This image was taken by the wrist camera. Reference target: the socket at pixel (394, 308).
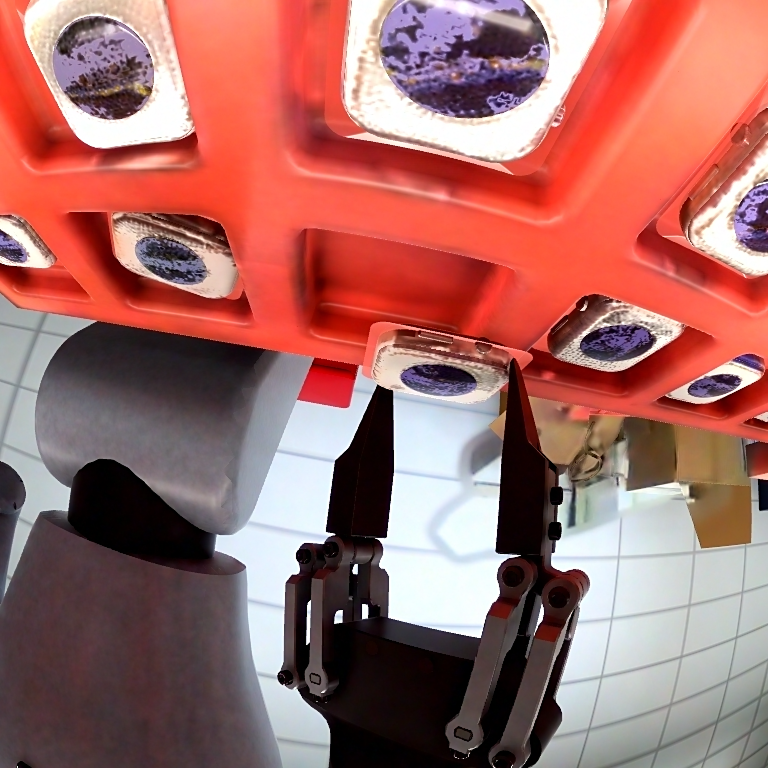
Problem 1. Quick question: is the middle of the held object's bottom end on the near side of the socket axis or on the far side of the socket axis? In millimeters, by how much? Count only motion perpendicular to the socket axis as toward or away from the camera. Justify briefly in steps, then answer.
Leading end at (441, 355), socket at (394, 308)
Gap along the axis ≈ 1.4 mm
Pushed straight in, it lands at (441, 352)
Its miss has a component of 38.5 px to the far side
Scale that way ≈ 1.49 px/mm
Offset = 38.5 / 1.49 = 25.8 mm
So: Far side, 25.8 mm

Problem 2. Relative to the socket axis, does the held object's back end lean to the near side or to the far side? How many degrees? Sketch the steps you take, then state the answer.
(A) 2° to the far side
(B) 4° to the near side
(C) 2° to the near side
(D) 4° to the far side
If it were straight, the held object would be seen about 65° from end-on
It's seen about 63° from end-on
Its back end leans 65 - 63 = 2° to the near side, so its leading end points to the far side
So: C

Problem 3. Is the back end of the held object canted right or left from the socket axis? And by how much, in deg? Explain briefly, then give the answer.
Leading end at (441, 355)
10 mm back along its center line: (438, 382)
If it were straight, that would be at (438, 382)
The difference has a component of 0.3 px left
At about 2.96 px/mm, that's 0.3 / 2.96 = 0.1 mm
Its back end leans asin(0.1 / 10) = 1° that way, so its leading end points right
So: Left, 1°

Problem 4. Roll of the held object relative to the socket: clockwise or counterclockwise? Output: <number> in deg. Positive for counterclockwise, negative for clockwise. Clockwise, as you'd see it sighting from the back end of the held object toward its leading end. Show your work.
Across its leading end, its midline runs from (377, 343) to (501, 368)
Matched to the socket, that would run from (377, 343) to (501, 367)
So it's rolled about 1° clockwise
So: -1

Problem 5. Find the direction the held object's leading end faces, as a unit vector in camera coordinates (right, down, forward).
[0.15, -0.92, 0.37]
